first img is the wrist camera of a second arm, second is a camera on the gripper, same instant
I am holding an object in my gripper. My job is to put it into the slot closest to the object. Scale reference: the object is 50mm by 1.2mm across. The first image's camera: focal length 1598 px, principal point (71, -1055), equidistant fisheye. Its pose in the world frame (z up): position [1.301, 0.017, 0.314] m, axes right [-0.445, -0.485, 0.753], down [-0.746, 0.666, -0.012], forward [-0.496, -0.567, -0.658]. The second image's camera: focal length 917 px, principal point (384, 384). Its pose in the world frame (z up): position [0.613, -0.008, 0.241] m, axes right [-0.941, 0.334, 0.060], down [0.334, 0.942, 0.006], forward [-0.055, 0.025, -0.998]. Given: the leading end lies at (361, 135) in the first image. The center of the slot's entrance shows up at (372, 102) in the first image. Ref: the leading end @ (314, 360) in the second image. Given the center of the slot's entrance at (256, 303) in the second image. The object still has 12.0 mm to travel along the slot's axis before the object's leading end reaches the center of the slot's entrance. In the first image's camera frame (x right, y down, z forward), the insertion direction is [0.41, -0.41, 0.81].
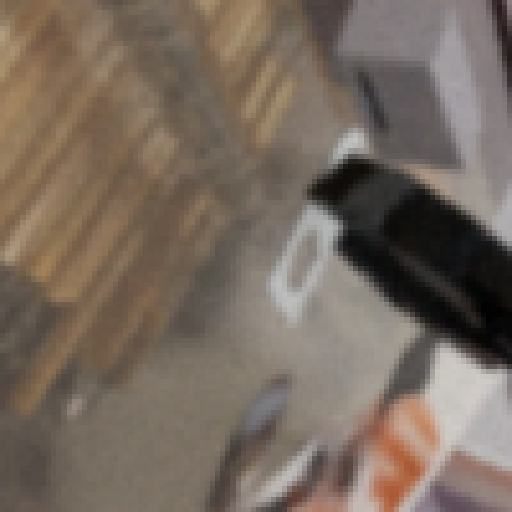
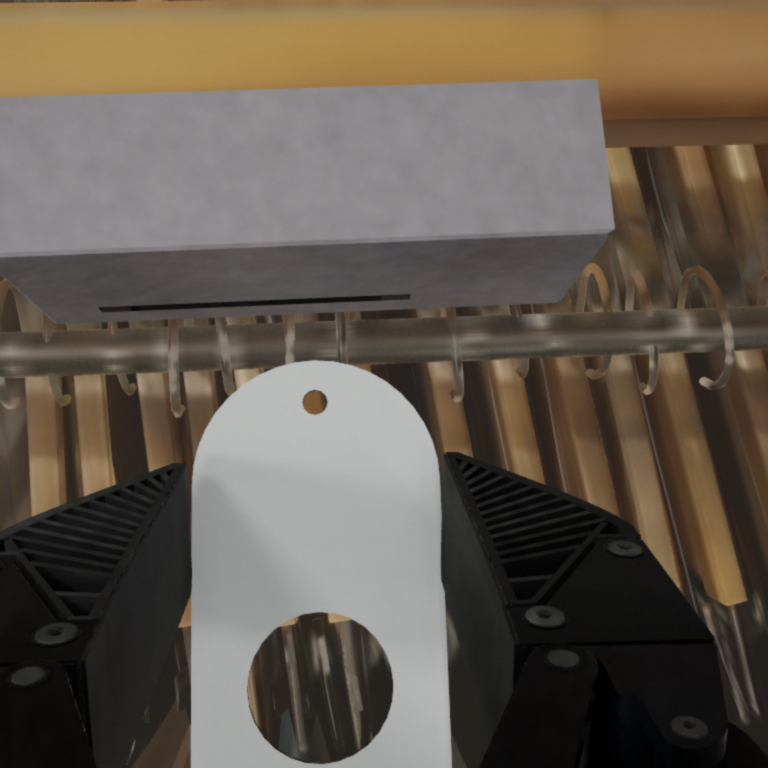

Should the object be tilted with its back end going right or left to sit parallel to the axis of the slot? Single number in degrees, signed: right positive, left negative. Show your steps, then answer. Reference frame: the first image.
Leading end at (361, 135)
50 mm back along its center line: (315, 231)
If it were straight, that would be at (321, 233)
The difference has a component of 6.0 px left
At about 2.43 px/mm, that's 6.0 / 2.43 = 2.5 mm
Its back end leans asin(2.5 / 50) = 3° that way, so its leading end points right
Answer: 3
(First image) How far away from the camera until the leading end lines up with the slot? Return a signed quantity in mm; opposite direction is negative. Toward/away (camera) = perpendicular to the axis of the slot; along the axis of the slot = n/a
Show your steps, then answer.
The first image: leading end at (361, 135), slot at (372, 102)
The second image: leading end at (314, 360), slot at (256, 303)
Let g be the gap along the axis, d the offset away from the first image's camera, and s the offset to the right in the first image
s ≈ 0.8 mm
In the first image it looks 15.7 mm out along the axis: 0.92 g + 0.4 d = 15.7
In the second image it looks 11.5 mm across the axis (right is positive): 0.97 d + 0.23 s = 11.5
Solving: g = 12.0 mm, d = 11.7 mm
Answer: -11.7
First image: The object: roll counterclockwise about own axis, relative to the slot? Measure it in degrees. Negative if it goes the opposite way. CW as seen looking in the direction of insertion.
0
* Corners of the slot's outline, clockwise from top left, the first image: (358, 74), (365, 75), (385, 127), (379, 126)
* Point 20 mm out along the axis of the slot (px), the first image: (357, 141)
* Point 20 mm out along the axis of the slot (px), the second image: (259, 398)
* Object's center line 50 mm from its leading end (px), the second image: (319, 608)
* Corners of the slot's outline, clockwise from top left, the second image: (127, 306), (382, 295), (381, 300), (131, 310)
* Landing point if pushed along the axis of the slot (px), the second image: (311, 305)
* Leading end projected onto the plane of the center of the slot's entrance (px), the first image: (370, 112)
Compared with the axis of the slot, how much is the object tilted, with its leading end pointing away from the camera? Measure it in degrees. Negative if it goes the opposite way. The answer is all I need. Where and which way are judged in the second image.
-3
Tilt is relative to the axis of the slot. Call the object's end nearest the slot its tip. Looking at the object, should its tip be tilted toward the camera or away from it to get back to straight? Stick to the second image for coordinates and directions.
away
